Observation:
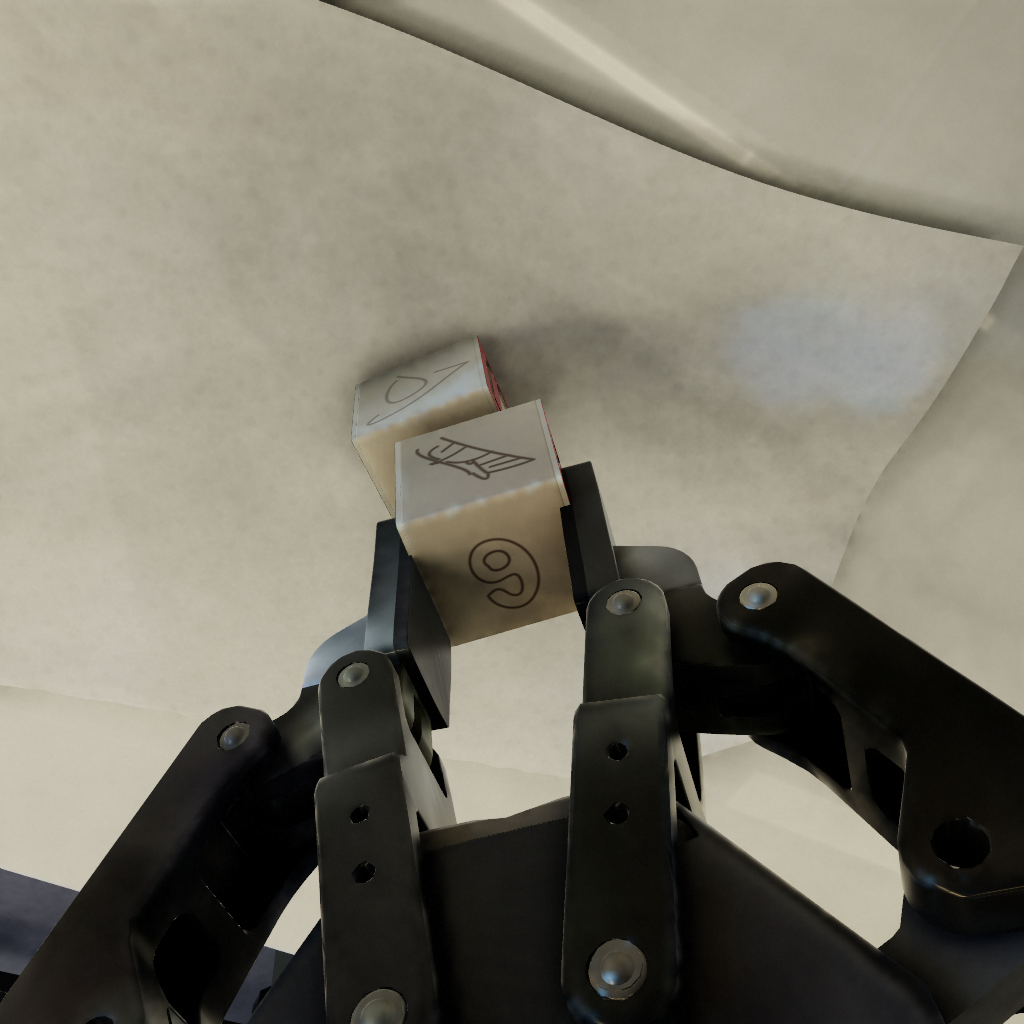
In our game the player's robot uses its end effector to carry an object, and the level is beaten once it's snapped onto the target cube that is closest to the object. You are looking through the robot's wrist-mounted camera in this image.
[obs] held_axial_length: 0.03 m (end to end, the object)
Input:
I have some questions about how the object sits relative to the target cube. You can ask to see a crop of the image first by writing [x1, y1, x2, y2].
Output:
[300, 250, 700, 650]
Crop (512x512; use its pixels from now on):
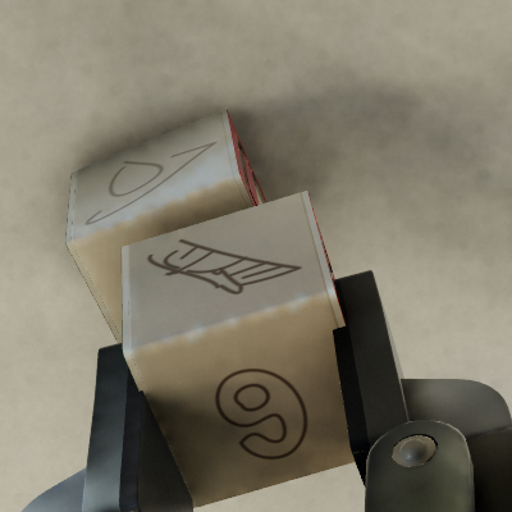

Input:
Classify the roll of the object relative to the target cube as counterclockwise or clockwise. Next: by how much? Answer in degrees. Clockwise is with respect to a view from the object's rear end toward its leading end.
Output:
Clockwise, 4.7 deg

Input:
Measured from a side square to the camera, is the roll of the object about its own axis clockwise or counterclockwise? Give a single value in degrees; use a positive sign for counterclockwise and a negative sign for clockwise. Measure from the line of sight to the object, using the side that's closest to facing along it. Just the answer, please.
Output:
9.2

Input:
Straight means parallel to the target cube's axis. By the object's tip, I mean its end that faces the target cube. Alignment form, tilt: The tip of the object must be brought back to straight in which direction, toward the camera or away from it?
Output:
The tip must be brought back 3.7° away from the camera.

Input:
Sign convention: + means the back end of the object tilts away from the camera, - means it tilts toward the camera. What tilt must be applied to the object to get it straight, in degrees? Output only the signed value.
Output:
-3.7
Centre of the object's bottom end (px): [241, 295]
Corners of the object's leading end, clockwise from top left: [121, 245], [307, 188], [354, 342], [181, 393]
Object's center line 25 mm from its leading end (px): [256, 387]
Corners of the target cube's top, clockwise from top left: [64, 242], [240, 172], [306, 326], [141, 389]
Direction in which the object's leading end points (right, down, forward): [-0.10, -0.54, 0.83]
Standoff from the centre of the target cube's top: 5.6 mm
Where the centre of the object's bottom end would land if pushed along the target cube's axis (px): [239, 279]
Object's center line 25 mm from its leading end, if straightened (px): [255, 377]
